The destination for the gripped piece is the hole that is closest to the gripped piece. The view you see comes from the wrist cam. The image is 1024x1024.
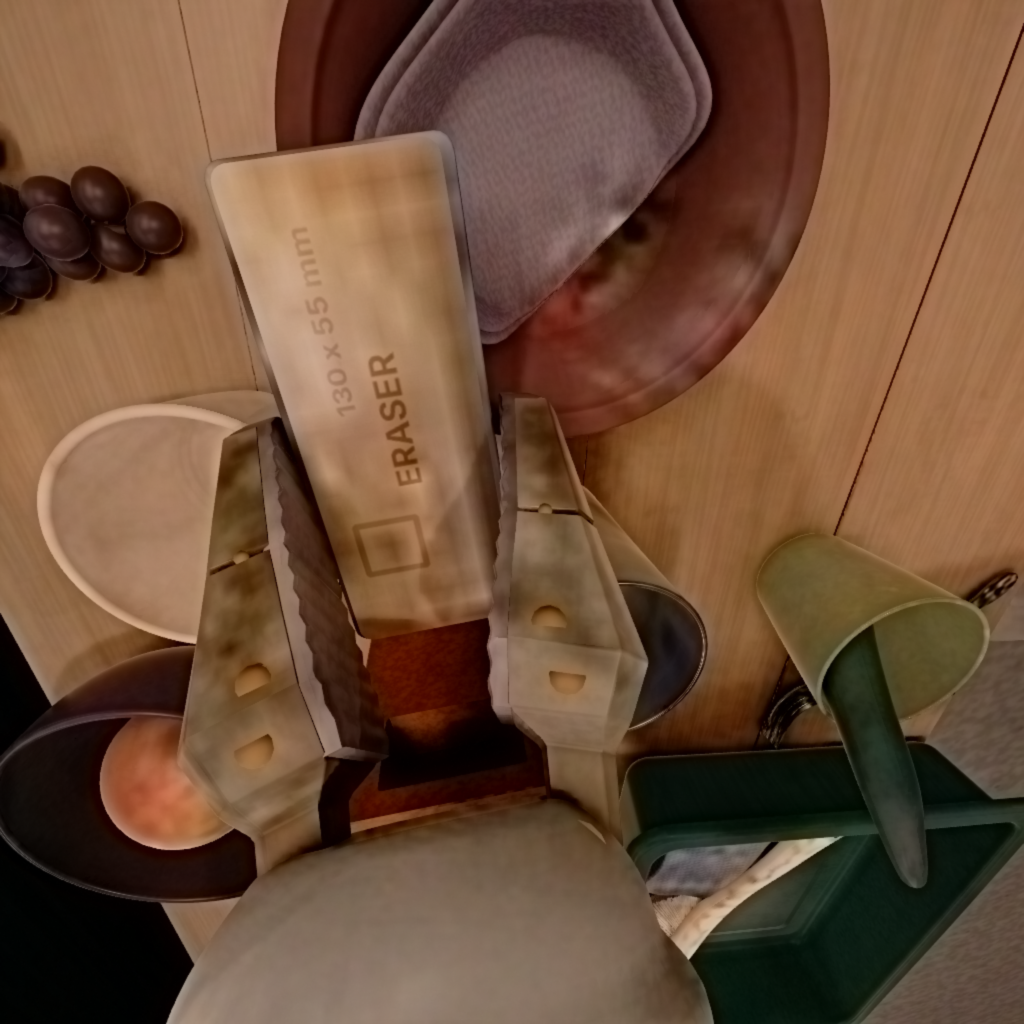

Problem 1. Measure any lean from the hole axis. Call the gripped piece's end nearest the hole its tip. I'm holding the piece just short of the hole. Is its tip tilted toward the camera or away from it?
Toward the camera.

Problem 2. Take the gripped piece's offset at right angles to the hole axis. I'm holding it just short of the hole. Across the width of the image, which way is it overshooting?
To the right.

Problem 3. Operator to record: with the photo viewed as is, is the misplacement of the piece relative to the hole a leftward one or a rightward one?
Rightward

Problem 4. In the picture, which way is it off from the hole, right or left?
right

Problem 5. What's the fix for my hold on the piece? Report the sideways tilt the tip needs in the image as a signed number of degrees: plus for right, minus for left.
2°

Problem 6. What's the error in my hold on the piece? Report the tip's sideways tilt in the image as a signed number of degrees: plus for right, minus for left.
-2°
